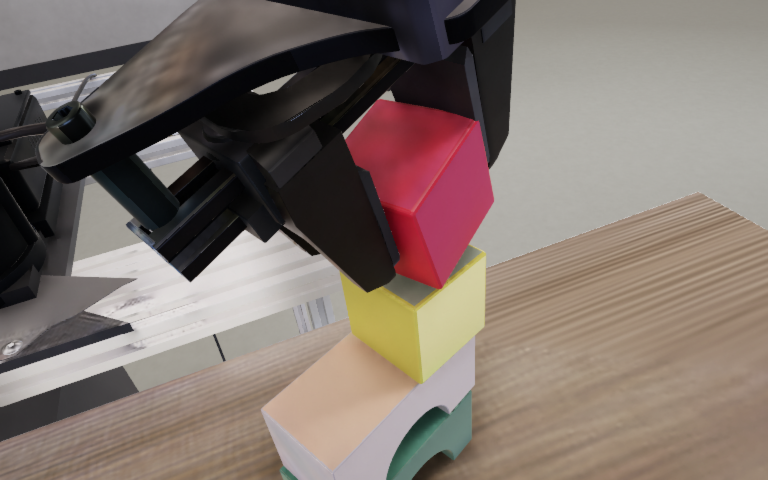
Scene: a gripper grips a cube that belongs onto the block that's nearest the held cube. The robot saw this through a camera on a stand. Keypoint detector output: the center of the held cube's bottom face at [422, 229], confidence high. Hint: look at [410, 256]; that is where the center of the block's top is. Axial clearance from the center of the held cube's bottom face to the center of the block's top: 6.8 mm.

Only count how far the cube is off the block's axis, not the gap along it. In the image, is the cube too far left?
No

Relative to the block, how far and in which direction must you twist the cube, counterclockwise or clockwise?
Twist it 10° clockwise.

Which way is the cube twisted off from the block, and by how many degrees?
Counterclockwise, 10°

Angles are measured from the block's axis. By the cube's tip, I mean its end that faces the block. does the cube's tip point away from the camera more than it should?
yes

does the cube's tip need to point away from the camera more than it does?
no

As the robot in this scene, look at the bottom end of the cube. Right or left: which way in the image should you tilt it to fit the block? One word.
left

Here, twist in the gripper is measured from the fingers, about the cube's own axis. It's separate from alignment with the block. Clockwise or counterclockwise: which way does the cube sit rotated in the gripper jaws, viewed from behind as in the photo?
Counterclockwise

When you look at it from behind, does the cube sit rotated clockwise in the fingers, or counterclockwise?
counterclockwise

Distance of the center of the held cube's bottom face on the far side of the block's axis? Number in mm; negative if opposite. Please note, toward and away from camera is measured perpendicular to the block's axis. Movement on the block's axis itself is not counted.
+3

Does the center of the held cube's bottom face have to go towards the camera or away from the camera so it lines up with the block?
towards

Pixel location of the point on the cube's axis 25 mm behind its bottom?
[398, 164]

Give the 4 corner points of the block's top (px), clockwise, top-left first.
[335, 261], [408, 212], [488, 250], [414, 311]

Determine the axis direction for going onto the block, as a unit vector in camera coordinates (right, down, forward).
[0.10, 0.79, 0.61]

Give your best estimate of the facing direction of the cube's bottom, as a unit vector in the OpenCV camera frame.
[0.28, 0.59, 0.76]

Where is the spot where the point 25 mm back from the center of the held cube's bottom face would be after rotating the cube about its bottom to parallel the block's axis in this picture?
[417, 146]

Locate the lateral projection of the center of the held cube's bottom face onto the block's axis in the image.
[409, 236]

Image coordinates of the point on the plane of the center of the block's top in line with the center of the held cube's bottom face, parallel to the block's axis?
[424, 249]
